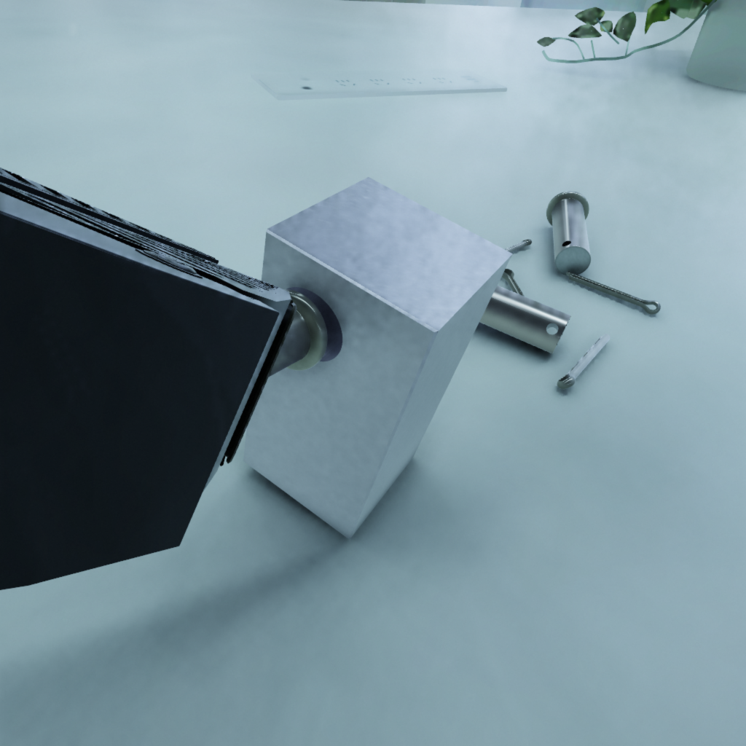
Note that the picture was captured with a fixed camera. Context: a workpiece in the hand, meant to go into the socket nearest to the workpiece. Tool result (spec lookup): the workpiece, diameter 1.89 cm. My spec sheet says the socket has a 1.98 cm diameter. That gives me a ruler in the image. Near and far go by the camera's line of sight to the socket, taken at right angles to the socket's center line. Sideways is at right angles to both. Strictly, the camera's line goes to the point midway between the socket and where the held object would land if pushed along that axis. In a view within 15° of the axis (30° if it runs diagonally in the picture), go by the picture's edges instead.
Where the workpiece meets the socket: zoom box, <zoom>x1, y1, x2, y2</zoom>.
<zoom>240, 230, 380, 370</zoom>
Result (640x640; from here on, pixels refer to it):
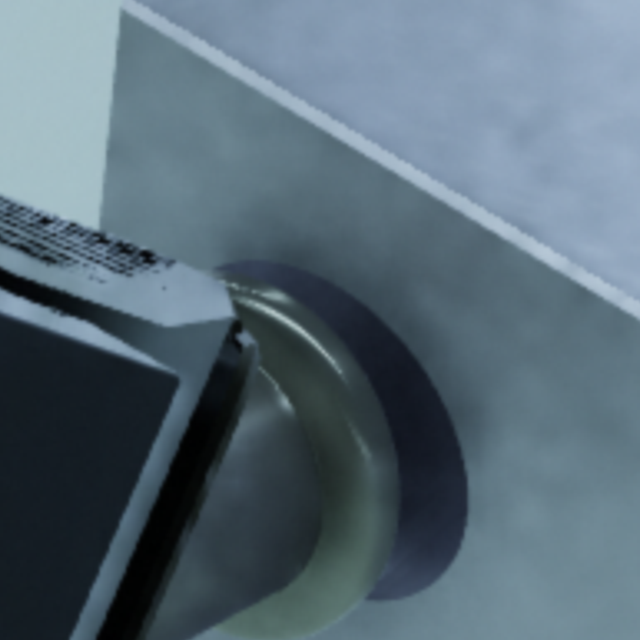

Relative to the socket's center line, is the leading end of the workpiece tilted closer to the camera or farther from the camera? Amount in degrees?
Farther, 8°

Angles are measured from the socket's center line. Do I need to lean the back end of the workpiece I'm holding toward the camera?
No.

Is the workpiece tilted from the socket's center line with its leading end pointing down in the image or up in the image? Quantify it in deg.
Down, 8°

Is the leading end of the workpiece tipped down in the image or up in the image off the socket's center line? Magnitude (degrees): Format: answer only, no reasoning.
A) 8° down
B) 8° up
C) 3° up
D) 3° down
A

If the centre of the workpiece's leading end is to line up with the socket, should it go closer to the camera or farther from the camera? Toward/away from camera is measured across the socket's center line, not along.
Farther

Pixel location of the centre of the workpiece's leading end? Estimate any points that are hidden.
[252, 452]

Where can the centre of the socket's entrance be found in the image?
[312, 436]

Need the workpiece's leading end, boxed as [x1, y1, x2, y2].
[109, 266, 406, 628]

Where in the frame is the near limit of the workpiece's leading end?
[369, 368]

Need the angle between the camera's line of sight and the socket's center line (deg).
50°

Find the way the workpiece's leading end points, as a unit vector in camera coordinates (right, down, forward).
[0.52, -0.36, 0.78]

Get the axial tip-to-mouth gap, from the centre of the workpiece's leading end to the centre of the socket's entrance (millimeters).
4.8 mm

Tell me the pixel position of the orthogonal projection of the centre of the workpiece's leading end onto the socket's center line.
[254, 480]

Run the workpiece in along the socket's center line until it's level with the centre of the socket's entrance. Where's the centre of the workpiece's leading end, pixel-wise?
[311, 408]
